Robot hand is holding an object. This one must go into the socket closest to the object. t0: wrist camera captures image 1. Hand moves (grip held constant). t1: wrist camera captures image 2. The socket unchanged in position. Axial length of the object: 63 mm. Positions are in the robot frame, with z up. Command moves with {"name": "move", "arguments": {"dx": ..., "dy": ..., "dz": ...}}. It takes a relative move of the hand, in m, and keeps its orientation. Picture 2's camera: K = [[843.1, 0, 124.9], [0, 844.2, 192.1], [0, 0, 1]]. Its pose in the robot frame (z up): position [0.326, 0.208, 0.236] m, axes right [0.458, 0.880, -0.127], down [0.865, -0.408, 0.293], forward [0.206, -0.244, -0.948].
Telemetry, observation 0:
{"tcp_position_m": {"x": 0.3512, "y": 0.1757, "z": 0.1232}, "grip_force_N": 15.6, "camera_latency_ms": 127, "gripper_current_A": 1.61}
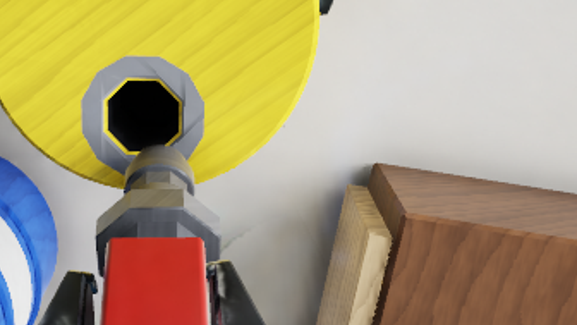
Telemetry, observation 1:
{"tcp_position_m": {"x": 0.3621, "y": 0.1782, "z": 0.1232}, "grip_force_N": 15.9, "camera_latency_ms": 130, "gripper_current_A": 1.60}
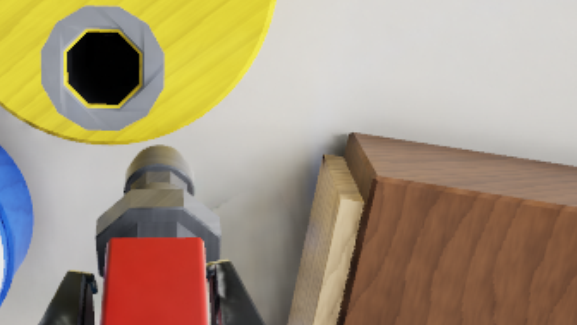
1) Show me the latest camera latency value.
130 ms

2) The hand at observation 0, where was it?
{"x": 0.3512, "y": 0.1757, "z": 0.1232}

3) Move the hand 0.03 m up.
{"name": "move", "arguments": {"dx": 0.0000, "dy": 0.0000, "dz": 0.0300}}
